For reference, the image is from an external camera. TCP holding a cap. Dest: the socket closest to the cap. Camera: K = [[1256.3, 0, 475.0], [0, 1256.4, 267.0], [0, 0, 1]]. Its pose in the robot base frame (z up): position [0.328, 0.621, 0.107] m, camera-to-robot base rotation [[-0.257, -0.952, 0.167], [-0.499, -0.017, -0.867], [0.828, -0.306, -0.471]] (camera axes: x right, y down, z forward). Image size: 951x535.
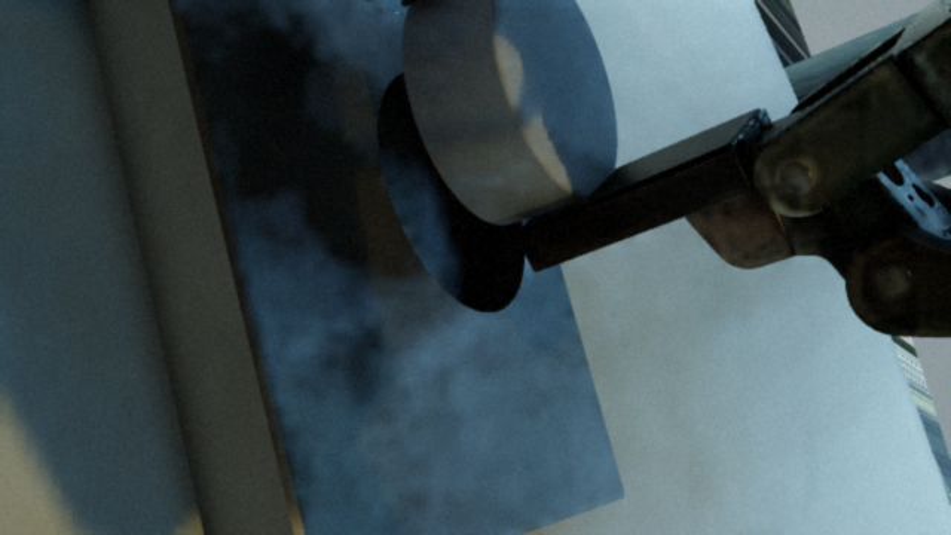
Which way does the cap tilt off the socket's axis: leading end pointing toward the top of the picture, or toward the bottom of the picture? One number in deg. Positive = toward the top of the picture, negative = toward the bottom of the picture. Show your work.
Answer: Leading end at x=474, y=105
10 mm back along its center line: x=528, y=85
If it were straight, that would be at x=527, y=81
The difference has a component of 4.3 px toward the bottom of the picture
At about 6.5 px/mm, that's 4.3 / 6.5 = 0.7 mm
Its tail end leans asin(0.7 / 10) = 4° that way, so its leading end points toward the top of the picture
Final answer: 4
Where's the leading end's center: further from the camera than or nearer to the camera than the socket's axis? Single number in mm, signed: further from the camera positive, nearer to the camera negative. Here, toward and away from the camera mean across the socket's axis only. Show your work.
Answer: Leading end at x=474, y=105, socket at x=456, y=190
Gap along the axis ≈ 6.8 mm
Pushed straight in, it lands at x=439, y=120
Its miss has a component of 11.5 px further from the camera
Scale that way ≈ 2.87 px/mm
Offset = 11.5 / 2.87 = 4.0 mm
Final answer: 4.0
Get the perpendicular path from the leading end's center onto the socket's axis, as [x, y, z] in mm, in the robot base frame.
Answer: [-12.0, 0.6, 0.0]
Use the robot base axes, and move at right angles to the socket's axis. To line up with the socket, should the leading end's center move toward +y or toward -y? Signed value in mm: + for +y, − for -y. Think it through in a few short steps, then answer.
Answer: Move toward the bottom of the picture ≈ 11.3 mm, along [-0.96, -0.29, 0.00]
Move further from the camera ≈ -4.0 mm, along [0.29, -0.96, 0.00]
y: 11.3 × -0.29 + -4.0 × -0.96 = 0.6 mm
Final answer: 0.6
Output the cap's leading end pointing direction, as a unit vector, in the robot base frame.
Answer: [0.07, -0.01, -1.00]
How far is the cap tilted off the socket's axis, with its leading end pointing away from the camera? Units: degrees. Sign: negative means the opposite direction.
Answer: 1
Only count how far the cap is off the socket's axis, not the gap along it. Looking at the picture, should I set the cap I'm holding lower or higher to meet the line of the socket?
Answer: lower
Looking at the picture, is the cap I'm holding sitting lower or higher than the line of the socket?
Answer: higher
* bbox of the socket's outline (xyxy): [378, 70, 524, 312]
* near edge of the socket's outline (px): x=398, y=219
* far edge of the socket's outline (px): x=505, y=166
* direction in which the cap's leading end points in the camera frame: [-0.84, 0.24, 0.49]
